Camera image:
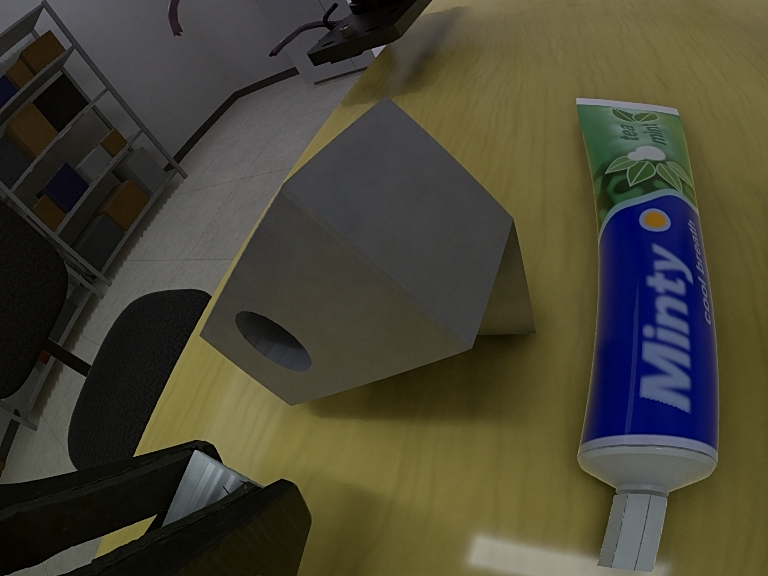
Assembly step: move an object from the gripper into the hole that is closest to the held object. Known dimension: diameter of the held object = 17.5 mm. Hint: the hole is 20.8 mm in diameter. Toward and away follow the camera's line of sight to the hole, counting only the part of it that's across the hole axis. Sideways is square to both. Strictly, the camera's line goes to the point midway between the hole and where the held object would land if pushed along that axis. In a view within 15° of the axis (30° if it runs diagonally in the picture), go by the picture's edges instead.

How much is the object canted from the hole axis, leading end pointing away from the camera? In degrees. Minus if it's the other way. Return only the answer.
-3
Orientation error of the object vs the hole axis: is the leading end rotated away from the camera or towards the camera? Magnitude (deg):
3° towards
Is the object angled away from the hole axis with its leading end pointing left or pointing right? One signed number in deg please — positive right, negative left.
-4
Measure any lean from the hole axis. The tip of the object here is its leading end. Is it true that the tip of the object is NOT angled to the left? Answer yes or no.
no
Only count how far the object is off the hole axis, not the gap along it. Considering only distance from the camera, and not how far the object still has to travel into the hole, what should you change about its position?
Move it farther from the camera
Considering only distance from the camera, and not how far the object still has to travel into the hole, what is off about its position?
It is too close to the camera
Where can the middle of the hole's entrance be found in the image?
(272, 343)
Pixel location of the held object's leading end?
(238, 472)
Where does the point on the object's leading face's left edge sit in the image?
(195, 448)
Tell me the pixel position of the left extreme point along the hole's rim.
(235, 316)
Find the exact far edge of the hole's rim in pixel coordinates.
(265, 356)
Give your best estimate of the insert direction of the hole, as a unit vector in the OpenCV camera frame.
[0.40, -0.69, 0.61]
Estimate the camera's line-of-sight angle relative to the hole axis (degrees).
68
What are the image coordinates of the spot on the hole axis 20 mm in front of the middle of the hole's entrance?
(222, 415)
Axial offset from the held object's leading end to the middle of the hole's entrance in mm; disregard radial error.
28.9 mm
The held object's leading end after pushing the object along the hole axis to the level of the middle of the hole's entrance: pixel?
(313, 351)
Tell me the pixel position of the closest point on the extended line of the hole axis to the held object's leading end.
(199, 450)
